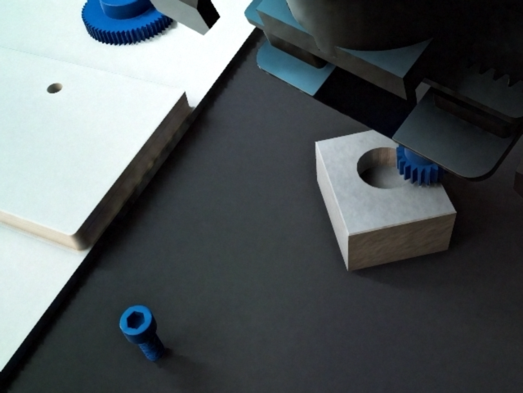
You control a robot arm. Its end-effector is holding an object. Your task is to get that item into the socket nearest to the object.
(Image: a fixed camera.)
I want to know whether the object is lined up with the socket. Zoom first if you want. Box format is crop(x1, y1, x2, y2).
crop(273, 50, 523, 300)
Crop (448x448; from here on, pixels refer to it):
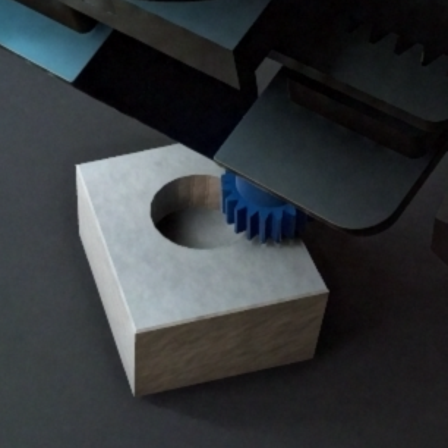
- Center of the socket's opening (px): (200, 210)
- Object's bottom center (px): (269, 204)
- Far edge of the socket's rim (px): (206, 174)
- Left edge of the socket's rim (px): (150, 205)
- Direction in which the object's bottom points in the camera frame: [0.22, 0.51, 0.83]
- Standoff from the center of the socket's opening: 4 mm
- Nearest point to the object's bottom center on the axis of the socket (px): (201, 201)
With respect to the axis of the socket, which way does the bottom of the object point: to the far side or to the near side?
Far side
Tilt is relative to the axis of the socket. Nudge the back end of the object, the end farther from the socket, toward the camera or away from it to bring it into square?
Away from it
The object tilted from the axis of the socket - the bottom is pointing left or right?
Right
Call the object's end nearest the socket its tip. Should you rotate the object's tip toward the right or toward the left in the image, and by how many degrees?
Toward the left, 4°
